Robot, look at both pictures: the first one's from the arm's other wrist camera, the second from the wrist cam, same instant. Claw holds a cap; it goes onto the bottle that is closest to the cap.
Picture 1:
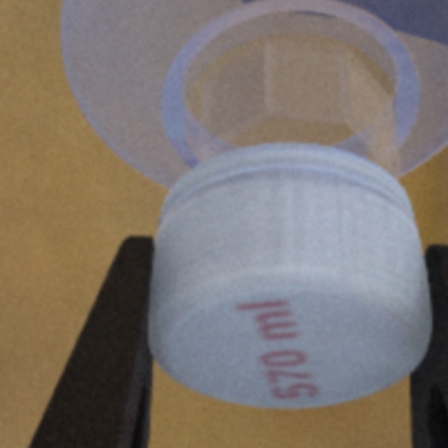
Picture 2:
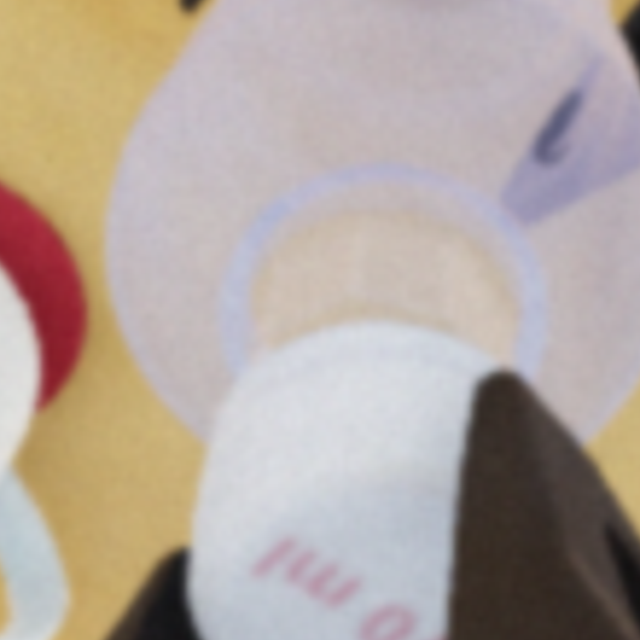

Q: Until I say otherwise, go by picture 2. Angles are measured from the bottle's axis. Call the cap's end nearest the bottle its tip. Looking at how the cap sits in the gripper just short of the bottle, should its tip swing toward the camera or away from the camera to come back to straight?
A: Its tip should swing 6° away from the camera.

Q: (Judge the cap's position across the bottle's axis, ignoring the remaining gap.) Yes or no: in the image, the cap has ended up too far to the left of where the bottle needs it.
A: No

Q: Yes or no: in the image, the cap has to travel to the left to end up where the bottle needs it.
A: Yes

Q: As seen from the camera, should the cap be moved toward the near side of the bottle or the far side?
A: near

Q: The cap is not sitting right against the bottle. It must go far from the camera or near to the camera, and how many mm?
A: Near to the camera, by 2.3 mm.

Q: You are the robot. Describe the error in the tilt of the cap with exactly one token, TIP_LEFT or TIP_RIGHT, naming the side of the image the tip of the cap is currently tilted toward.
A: TIP_LEFT

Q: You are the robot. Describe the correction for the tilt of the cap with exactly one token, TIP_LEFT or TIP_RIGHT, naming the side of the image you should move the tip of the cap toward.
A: TIP_RIGHT
